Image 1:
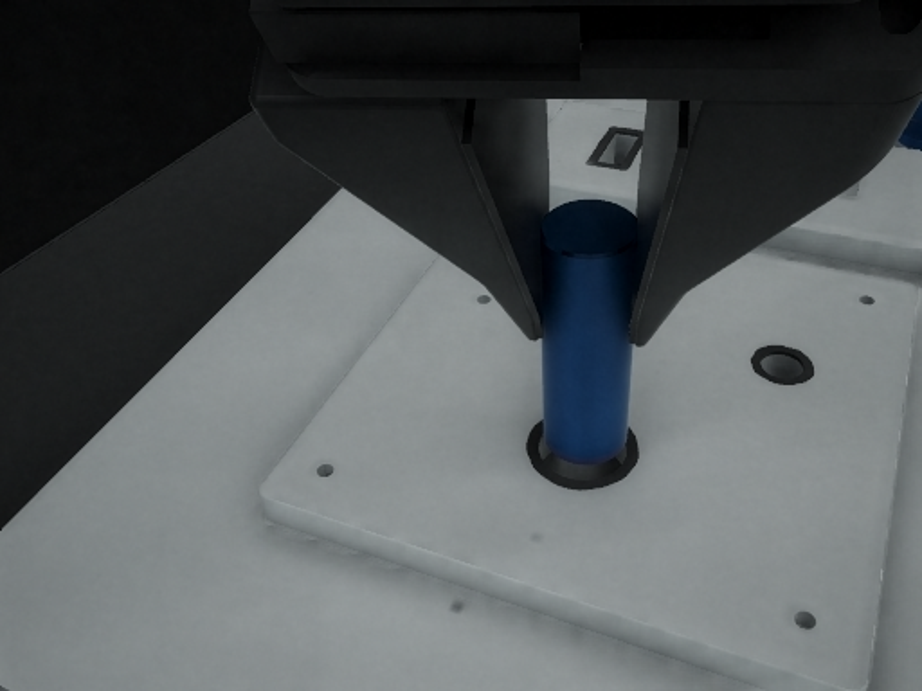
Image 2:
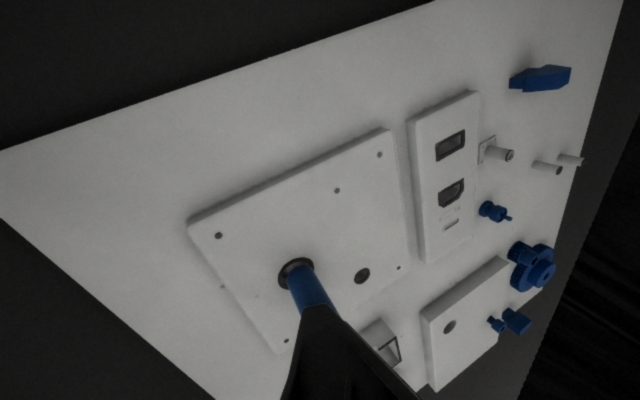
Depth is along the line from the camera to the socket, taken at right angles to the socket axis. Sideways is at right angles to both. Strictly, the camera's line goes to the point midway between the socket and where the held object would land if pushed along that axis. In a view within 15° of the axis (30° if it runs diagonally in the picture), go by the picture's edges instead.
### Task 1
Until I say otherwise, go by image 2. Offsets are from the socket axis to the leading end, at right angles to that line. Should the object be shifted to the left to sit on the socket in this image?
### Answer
Yes

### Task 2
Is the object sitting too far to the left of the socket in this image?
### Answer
No

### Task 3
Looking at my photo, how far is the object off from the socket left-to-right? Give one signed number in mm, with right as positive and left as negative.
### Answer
+1.0 mm

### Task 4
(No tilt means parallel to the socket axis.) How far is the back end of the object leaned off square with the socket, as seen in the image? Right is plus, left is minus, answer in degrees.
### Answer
-2.7°

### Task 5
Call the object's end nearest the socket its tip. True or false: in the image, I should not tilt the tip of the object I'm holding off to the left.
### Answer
False

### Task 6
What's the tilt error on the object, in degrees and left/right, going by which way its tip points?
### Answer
2.7° right
